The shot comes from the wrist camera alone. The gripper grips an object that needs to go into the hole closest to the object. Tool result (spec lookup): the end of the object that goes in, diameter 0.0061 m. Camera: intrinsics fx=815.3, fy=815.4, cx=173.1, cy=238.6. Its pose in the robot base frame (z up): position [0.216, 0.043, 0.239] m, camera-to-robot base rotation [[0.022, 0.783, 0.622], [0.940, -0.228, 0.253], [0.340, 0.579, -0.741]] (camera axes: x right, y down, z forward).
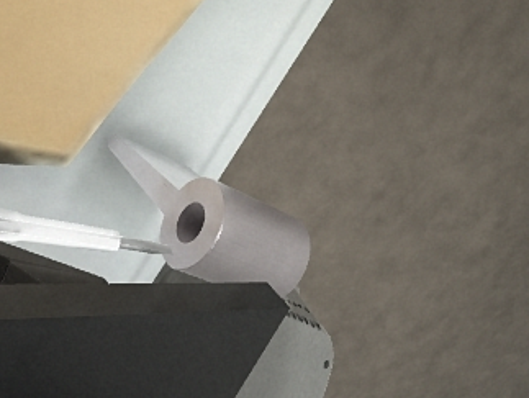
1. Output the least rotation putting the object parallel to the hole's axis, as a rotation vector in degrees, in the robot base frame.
[0, 0, -12]
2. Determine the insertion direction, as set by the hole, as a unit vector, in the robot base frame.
[0.61, 0.79, 0.00]
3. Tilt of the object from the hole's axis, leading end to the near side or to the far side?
near side
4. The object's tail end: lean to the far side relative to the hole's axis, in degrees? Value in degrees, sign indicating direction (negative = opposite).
5
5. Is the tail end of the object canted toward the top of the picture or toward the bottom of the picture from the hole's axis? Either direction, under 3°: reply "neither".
down
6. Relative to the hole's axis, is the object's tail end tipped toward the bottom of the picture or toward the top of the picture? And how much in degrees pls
11° down
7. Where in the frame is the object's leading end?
(170, 250)
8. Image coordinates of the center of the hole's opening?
(190, 222)
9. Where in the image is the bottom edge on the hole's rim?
(182, 242)
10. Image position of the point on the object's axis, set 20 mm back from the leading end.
(104, 240)
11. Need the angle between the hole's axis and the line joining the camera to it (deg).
54
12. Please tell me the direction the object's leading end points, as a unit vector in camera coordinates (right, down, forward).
[0.86, 0.13, 0.49]
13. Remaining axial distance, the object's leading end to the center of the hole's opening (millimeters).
4.5 mm
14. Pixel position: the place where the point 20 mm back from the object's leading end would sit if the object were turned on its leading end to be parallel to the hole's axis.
(111, 227)
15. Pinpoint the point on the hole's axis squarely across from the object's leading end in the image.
(178, 217)
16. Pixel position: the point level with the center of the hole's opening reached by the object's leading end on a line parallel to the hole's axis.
(182, 254)
